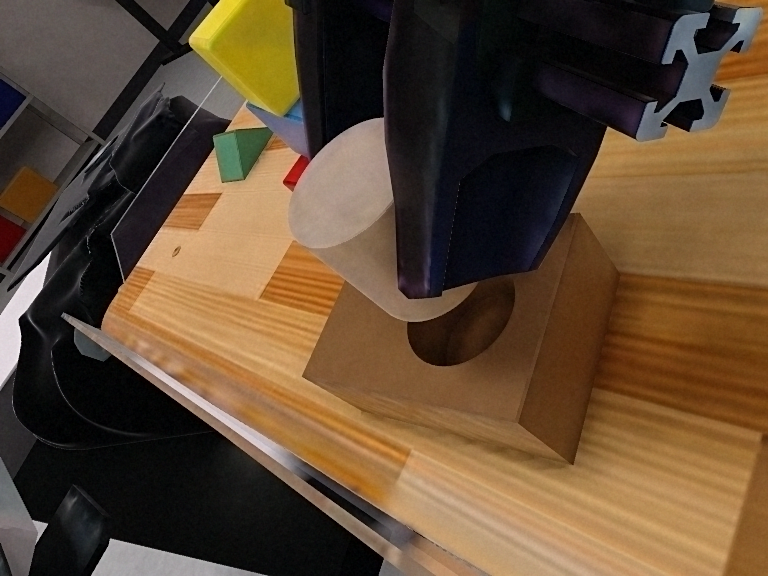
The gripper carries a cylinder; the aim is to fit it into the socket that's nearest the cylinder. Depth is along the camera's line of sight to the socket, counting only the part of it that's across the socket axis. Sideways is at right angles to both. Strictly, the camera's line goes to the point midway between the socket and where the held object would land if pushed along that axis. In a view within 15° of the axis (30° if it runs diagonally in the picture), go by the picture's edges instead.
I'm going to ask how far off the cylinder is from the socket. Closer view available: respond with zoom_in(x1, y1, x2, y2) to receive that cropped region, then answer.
zoom_in(280, 130, 570, 420)
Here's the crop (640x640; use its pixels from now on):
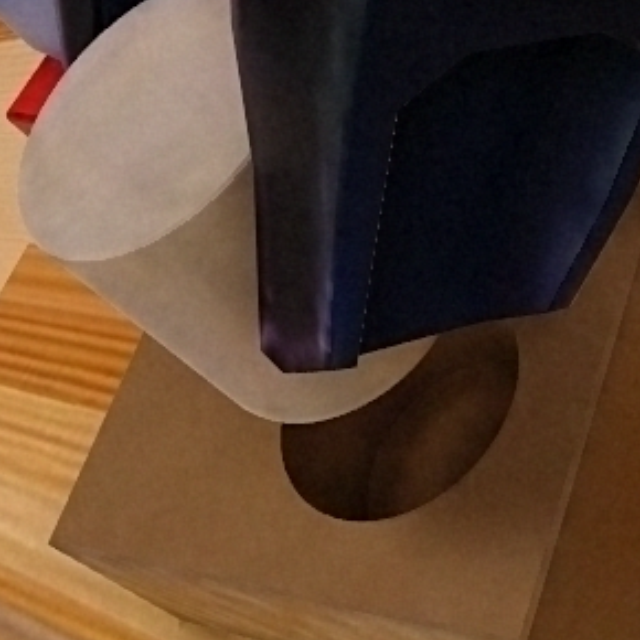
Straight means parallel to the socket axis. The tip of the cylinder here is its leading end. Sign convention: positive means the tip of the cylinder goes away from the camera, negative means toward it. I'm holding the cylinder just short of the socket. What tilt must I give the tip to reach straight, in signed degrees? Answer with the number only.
-5
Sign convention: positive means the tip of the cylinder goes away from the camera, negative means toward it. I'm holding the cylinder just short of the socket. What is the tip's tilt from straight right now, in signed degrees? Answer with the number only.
5
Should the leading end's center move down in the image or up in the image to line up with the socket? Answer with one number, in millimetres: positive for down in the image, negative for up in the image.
3.3
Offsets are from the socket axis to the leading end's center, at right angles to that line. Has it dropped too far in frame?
No
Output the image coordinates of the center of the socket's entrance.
(392, 394)
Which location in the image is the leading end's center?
(332, 294)
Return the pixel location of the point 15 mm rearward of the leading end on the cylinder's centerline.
(247, 210)
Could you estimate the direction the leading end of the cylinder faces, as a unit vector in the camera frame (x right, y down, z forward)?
[0.56, 0.46, 0.69]
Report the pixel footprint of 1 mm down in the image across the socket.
9.6
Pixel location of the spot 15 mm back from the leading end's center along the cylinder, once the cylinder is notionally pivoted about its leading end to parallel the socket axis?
(239, 205)
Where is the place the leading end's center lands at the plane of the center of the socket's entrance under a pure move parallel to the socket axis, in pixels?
(411, 369)
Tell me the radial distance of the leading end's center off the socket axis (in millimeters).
3.3
